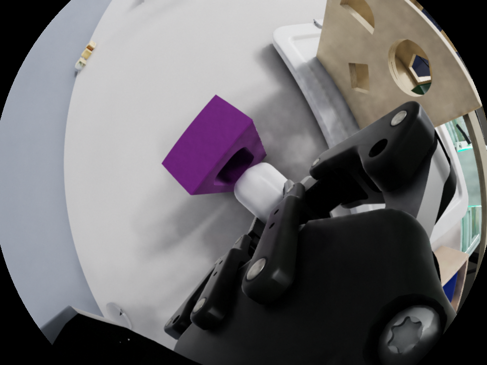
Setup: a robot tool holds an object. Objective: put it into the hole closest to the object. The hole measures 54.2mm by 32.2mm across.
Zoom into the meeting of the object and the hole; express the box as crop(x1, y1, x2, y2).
crop(170, 90, 300, 220)
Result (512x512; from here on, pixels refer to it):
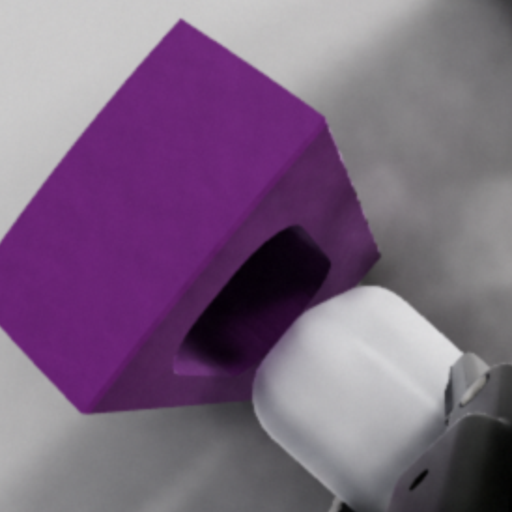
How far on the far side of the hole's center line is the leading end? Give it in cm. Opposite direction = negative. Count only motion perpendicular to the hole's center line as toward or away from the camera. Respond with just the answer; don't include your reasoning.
1.25
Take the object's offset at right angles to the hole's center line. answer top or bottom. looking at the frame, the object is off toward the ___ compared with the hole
top
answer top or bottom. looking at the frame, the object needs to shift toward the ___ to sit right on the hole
bottom
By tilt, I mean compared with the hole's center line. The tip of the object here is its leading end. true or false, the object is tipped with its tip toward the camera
true
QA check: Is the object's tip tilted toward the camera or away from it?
The tip is tilted 5° toward the camera.
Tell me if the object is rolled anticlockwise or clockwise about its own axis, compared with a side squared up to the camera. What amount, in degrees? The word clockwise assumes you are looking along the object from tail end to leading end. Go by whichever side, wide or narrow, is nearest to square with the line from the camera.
17 degrees anticlockwise
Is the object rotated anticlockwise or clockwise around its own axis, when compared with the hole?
anticlockwise
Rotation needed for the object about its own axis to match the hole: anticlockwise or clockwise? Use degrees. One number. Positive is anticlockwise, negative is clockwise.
-13
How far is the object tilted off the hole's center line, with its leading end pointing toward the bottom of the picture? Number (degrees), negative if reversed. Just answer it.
-1
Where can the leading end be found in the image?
[302, 325]
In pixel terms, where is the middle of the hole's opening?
[262, 311]
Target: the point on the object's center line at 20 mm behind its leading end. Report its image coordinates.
[376, 391]
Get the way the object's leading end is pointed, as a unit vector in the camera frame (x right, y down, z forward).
[-0.74, -0.67, 0.08]
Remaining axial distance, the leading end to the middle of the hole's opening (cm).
0.51 cm
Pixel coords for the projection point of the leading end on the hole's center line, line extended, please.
[282, 328]
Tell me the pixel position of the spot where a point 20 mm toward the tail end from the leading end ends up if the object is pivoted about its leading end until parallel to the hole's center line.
[377, 390]
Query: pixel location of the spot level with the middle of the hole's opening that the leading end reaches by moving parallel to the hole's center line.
[284, 309]
